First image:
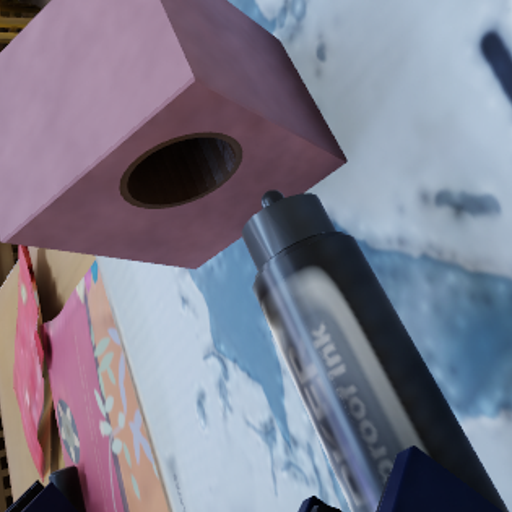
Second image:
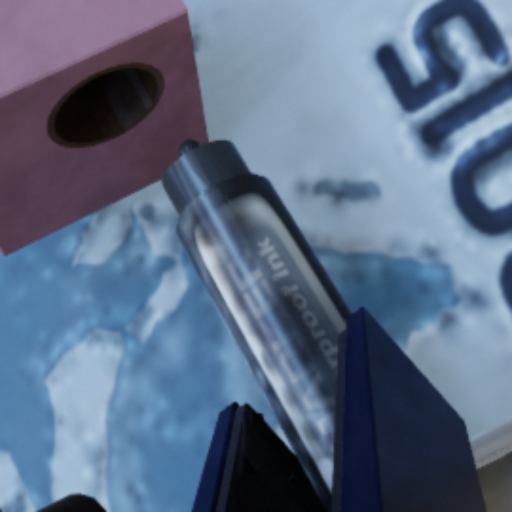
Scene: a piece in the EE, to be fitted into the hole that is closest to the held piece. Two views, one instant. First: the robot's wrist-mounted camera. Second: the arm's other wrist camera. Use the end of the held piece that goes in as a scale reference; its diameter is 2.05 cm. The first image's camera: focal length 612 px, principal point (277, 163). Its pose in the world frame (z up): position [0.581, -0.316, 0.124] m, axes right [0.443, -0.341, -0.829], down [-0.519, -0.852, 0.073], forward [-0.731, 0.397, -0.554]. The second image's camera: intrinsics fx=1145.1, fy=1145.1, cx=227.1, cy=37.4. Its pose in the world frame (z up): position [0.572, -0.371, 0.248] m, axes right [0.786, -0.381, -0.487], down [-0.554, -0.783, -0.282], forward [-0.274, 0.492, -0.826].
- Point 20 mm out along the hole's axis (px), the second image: (151, 188)
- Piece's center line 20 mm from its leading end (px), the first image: (314, 284)
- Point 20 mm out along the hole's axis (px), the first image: (218, 263)
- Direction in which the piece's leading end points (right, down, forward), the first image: [-0.42, -0.79, 0.44]

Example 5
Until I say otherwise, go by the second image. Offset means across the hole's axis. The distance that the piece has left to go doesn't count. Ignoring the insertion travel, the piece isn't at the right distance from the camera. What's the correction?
Bring it closer to the camera.
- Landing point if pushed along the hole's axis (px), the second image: (162, 103)
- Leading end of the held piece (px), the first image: (268, 191)
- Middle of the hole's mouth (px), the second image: (106, 106)
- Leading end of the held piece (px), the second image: (184, 141)
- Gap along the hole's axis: 10 mm
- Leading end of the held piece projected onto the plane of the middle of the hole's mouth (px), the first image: (248, 150)

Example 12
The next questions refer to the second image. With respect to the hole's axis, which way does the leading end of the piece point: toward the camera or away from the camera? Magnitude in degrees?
2 degrees toward

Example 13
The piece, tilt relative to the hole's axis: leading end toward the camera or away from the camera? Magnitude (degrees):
2 degrees toward
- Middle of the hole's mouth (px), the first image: (183, 172)
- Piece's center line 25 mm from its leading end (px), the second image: (246, 247)

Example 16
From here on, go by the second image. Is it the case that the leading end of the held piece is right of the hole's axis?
Yes

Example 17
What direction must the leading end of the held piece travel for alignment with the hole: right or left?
Left

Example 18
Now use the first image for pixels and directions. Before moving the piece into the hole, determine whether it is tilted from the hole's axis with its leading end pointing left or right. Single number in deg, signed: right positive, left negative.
-2

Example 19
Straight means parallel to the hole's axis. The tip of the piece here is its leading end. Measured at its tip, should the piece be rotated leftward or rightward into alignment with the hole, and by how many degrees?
Rightward, 2°
